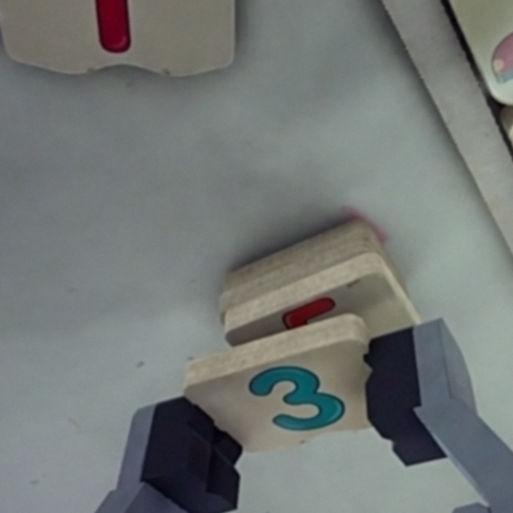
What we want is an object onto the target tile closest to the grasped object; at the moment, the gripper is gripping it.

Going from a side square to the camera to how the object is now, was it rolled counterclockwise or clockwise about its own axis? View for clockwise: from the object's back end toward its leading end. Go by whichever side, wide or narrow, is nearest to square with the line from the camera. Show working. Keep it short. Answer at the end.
Across its leading end, its midline runs from (219, 399) to (385, 352)
Square to the camera, that would run from (207, 376) to (390, 376)
So it's rolled about 26° counterclockwise
Answer: Counterclockwise
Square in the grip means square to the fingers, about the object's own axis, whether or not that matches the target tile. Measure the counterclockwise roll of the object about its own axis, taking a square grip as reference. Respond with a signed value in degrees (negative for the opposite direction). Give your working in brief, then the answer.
Across its leading end, its midline runs from (219, 399) to (385, 352)
Square in the fingers, that would run from (220, 400) to (384, 351)
So it's rolled about 1° clockwise
Answer: -1
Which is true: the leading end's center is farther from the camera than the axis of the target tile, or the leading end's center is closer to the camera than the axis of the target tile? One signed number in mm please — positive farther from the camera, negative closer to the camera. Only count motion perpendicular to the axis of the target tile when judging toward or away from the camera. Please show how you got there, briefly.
Leading end at (299, 376), target tile at (329, 341)
Gap along the axis ≈ 9.6 mm
Pushed straight on, it lands at (296, 336)
Its miss has a component of 8.3 px closer to the camera
Scale that way ≈ 3.06 px/mm
Offset = 8.3 / 3.06 = 2.7 mm
Answer: -2.7
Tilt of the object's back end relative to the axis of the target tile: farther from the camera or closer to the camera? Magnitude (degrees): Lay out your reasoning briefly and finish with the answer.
Leading end at (299, 376)
10 mm back along its center line: (298, 424)
If it were straight, that would be at (303, 423)
The difference has a component of 0.6 px farther from the camera
At about 3.04 px/mm, that's 0.6 / 3.04 = 0.2 mm
Its back end leans asin(0.2 / 10) = 1° that way, so its leading end points closer to the camera
Answer: Farther, 1 degree
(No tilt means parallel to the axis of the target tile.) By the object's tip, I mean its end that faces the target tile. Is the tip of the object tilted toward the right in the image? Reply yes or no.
yes
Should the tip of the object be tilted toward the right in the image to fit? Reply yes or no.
no
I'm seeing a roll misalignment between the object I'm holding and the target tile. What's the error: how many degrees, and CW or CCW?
2° CW
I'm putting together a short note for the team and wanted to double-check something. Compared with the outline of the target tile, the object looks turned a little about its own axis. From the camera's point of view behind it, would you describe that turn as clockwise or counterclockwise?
Clockwise
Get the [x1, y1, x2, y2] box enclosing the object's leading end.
[181, 309, 410, 432]
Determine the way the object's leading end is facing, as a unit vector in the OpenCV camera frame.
[-0.04, -0.64, 0.77]
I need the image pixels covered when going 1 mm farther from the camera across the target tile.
3.0
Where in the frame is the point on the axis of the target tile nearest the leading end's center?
(333, 381)
